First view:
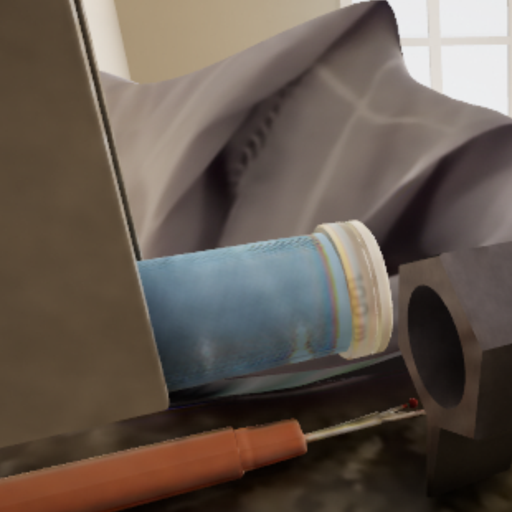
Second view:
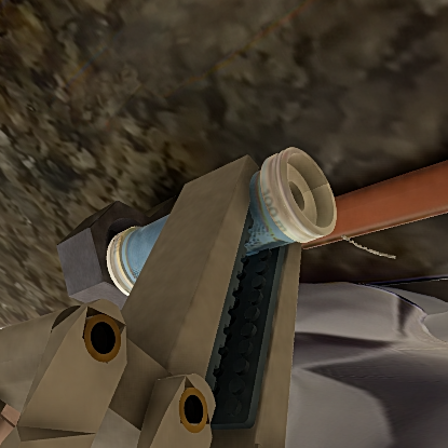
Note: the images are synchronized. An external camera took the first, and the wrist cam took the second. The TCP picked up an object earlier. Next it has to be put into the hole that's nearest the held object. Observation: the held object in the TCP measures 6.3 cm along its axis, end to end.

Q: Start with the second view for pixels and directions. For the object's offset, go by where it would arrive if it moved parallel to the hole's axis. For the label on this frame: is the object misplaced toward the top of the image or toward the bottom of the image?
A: Bottom
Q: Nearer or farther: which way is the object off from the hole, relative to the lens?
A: Nearer
